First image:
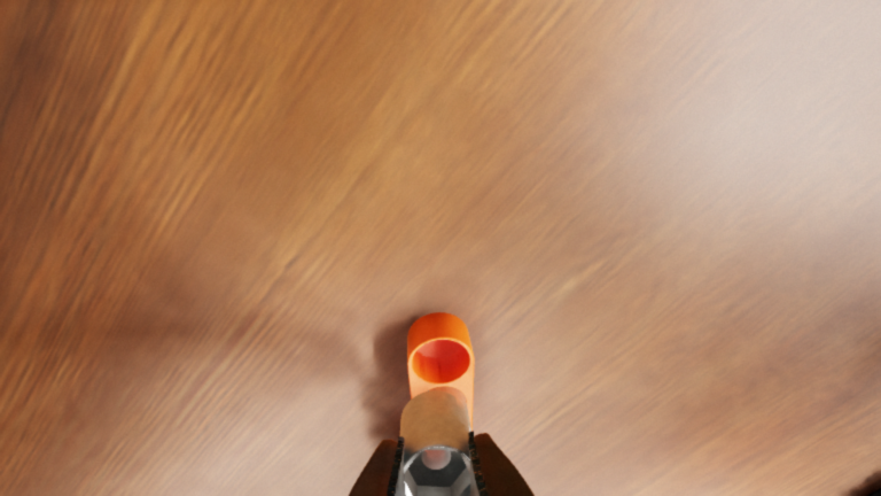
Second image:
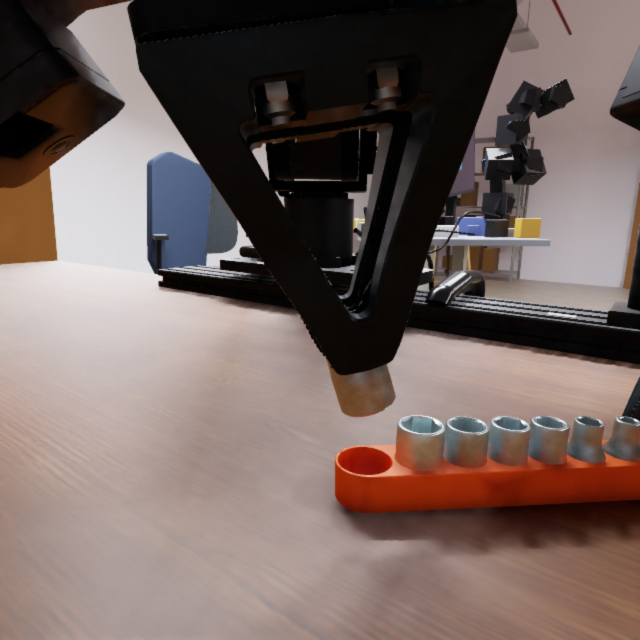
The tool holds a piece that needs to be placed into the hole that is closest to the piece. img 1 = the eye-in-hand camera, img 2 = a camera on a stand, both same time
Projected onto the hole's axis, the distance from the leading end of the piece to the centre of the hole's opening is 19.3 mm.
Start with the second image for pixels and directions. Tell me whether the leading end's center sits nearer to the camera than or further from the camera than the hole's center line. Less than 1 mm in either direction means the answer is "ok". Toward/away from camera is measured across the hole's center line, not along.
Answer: Nearer
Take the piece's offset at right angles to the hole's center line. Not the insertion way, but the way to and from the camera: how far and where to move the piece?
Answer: 3 mm farther from the camera
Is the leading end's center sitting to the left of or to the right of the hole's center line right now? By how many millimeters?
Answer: 0 mm
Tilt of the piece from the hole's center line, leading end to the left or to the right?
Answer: Right
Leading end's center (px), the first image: (434, 419)
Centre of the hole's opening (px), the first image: (441, 362)
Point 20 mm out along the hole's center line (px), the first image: (447, 421)
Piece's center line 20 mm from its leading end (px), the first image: (438, 477)
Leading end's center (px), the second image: (368, 403)
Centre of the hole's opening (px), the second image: (364, 460)
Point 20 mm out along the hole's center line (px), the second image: (367, 396)
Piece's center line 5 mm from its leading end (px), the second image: (363, 387)
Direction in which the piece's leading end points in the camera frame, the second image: [0.29, 0.93, 0.24]
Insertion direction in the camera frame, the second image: [-0.01, 0.98, 0.22]
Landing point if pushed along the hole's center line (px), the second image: (366, 465)
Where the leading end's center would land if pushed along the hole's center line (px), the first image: (429, 362)
